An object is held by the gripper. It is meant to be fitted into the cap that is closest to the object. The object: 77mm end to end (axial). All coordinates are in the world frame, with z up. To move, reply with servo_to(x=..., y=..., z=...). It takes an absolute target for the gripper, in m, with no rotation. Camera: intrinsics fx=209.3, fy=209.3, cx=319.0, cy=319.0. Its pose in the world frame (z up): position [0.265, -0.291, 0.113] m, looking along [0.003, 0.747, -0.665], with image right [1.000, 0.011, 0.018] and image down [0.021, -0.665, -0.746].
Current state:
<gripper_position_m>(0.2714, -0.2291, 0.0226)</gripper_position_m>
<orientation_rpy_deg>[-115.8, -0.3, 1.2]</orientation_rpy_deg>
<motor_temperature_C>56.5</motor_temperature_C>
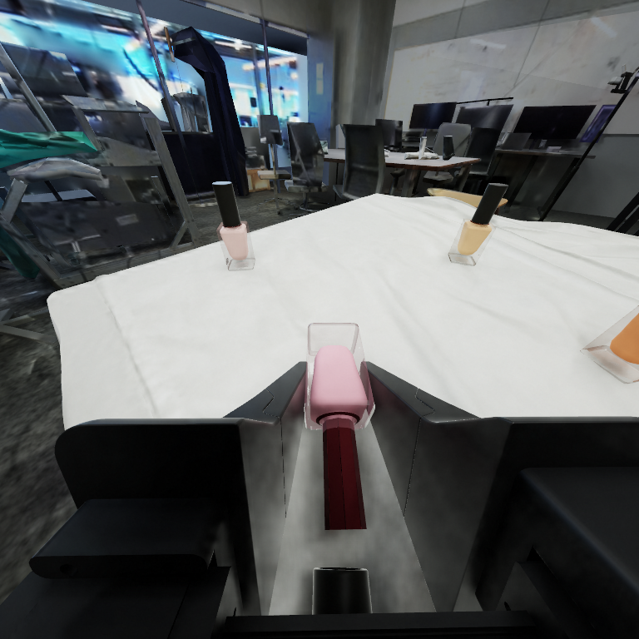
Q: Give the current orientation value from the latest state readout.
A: [-115.8, -0.3, 1.2]
